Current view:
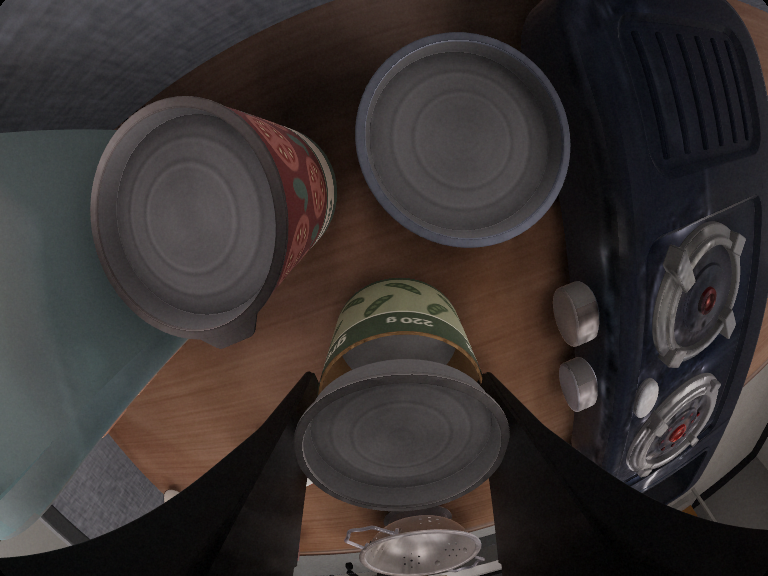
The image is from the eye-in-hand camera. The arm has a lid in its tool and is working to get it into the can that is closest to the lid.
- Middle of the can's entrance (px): [402, 404]
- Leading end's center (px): [401, 433]
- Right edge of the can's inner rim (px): [482, 396]
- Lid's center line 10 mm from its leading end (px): [403, 457]
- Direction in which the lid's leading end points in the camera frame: [0.00, -0.37, 0.93]
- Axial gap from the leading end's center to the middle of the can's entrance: 19.8 mm
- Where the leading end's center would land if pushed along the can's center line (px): [399, 394]
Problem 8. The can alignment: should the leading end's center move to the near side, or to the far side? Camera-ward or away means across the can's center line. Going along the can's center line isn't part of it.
Far side
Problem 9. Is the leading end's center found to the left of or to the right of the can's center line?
Left
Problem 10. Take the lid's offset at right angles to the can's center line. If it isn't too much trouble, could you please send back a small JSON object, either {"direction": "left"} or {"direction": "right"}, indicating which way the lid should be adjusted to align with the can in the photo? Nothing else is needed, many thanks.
{"direction": "right"}
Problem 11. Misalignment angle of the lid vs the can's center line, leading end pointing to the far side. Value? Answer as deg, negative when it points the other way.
0
